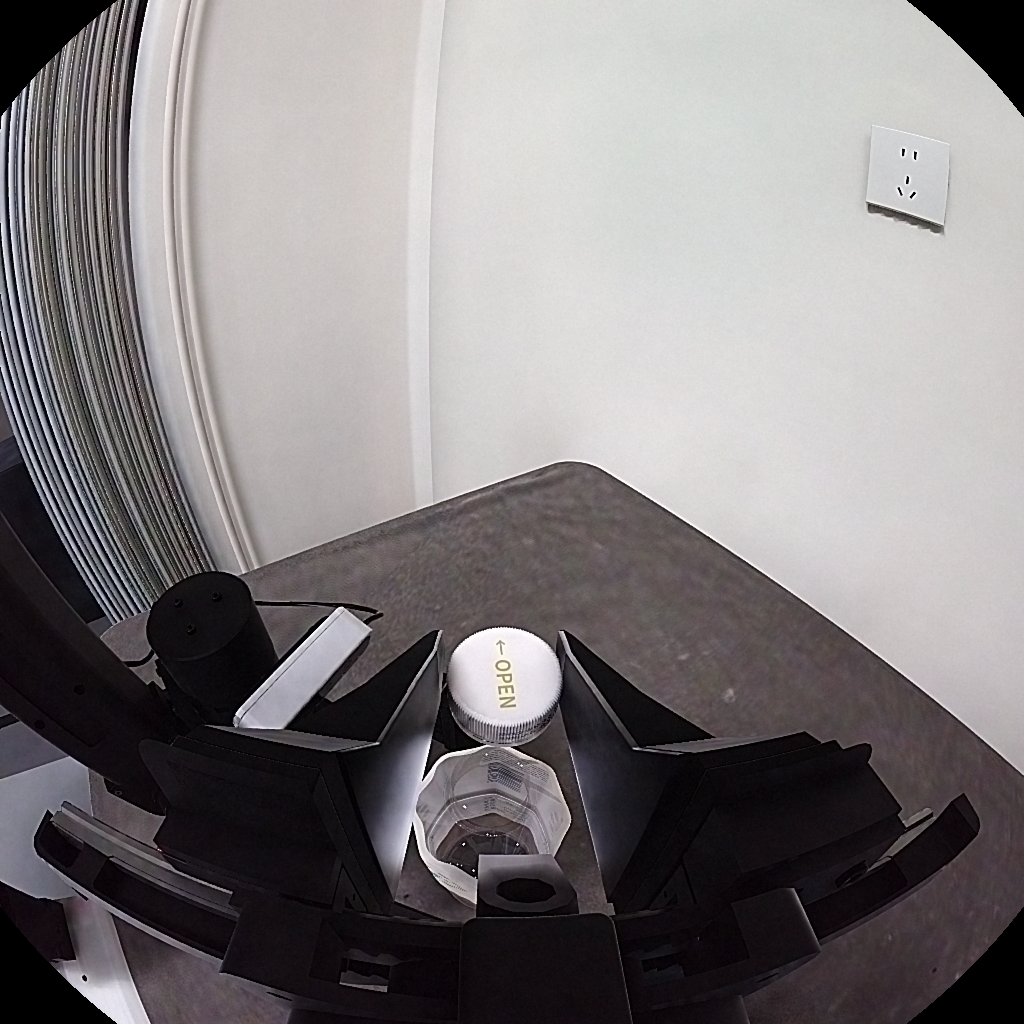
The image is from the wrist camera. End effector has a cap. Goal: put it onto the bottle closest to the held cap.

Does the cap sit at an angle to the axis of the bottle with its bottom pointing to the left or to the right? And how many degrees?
left, 1 degree
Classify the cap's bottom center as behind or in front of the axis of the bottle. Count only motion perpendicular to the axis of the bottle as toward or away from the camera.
behind
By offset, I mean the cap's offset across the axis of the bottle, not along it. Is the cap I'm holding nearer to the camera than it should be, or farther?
It's farther than it should be.
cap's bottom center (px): (502, 698)
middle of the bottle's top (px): (490, 780)
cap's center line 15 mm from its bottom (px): (505, 672)
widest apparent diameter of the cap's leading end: 107 px
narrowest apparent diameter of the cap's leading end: 93 px
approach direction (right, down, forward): [-0.04, 0.82, 0.58]
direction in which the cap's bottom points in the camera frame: [-0.06, 0.77, 0.64]
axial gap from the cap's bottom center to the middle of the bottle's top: 26.7 mm
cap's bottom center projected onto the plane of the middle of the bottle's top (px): (500, 738)
